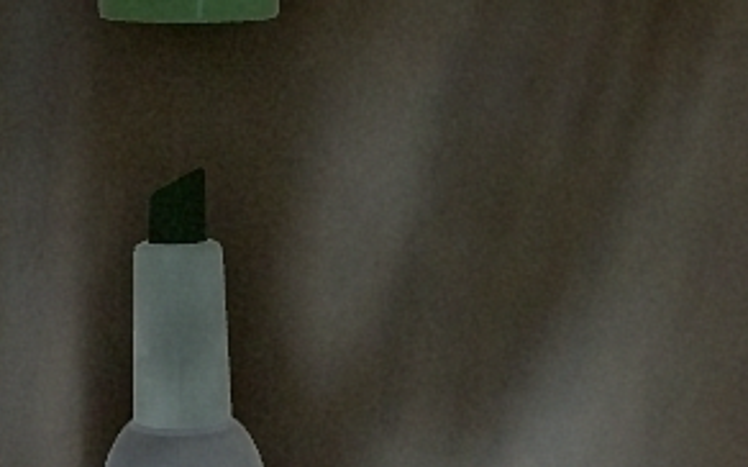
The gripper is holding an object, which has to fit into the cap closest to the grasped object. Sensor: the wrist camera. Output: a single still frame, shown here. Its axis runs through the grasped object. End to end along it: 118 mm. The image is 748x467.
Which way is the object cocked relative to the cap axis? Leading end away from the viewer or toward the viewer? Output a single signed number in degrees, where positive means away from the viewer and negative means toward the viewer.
6

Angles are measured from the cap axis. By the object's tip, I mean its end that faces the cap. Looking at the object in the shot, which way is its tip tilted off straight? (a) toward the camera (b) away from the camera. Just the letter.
b

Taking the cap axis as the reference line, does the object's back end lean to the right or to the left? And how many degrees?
2° right

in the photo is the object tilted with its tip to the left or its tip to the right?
left

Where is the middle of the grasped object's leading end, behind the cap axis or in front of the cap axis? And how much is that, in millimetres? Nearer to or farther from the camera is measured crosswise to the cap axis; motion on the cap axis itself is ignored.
Unclear from this view: probably between 14.0 mm in front and 1.0 mm behind. A closer look or another angle would help.
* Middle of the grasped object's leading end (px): [185, 167]
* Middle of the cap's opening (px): [188, 16]
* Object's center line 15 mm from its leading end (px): [189, 334]
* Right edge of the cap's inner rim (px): [265, 15]
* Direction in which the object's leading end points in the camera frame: [-0.03, -0.96, -0.28]
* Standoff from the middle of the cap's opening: 12.5 mm
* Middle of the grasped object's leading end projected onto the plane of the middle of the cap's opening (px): [186, 18]
